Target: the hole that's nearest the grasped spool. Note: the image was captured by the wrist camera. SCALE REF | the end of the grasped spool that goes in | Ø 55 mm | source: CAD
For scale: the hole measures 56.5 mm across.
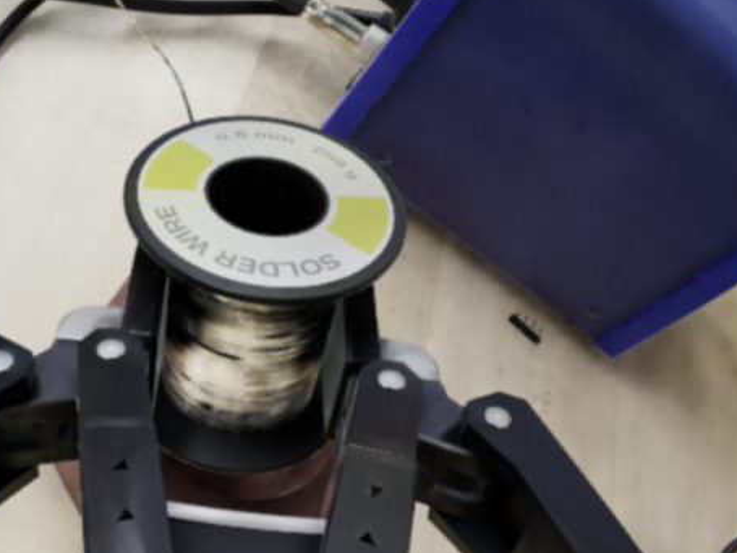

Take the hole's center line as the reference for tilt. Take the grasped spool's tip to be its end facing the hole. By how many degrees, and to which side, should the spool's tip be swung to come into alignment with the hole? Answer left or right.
14 degrees, left

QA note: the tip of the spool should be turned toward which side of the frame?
Left

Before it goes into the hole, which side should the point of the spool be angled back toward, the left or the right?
It should be angled back toward the left.

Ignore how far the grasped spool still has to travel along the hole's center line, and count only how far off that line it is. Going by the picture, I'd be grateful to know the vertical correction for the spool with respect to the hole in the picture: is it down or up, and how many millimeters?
Up, 1.9 mm

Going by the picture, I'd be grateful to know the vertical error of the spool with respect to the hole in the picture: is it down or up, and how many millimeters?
Down, 1.9 mm

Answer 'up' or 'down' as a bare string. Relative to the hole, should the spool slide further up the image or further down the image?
up

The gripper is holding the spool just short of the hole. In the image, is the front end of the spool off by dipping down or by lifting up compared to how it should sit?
down

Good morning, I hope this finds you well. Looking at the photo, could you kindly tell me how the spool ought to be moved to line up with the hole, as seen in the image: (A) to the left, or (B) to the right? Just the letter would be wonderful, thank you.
B

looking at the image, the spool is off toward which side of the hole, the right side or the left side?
the left side
